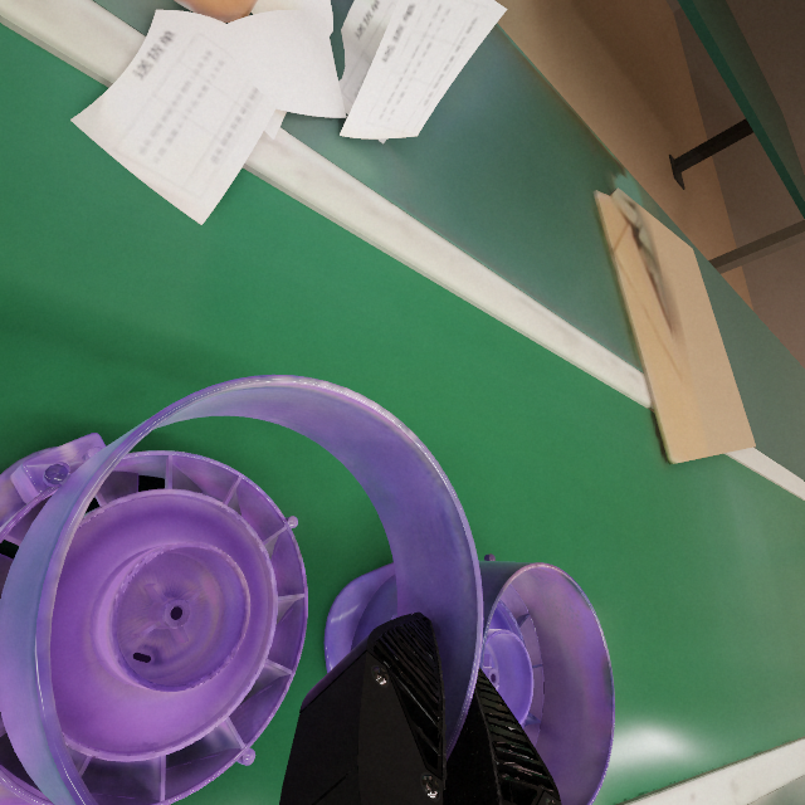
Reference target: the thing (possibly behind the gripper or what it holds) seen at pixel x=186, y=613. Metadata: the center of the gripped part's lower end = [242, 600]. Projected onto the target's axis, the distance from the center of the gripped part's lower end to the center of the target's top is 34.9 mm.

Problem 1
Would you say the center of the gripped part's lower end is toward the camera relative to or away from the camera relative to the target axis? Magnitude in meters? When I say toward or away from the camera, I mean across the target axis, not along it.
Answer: Away, 0.0033 m
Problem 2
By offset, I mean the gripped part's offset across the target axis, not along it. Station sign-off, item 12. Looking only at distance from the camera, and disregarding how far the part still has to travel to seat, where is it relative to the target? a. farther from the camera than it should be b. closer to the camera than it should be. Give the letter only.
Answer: a
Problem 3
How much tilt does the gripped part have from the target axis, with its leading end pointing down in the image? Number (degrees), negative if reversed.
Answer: 0
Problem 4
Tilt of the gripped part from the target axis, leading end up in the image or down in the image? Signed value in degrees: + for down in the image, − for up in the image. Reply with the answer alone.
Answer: 0
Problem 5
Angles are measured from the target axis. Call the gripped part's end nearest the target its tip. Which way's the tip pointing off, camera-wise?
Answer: Away from the camera.
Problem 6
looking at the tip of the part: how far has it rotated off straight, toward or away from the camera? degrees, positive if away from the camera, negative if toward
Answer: +5°
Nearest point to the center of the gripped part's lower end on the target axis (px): [231, 612]
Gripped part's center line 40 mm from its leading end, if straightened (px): [312, 596]
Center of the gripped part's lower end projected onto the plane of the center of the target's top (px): [196, 602]
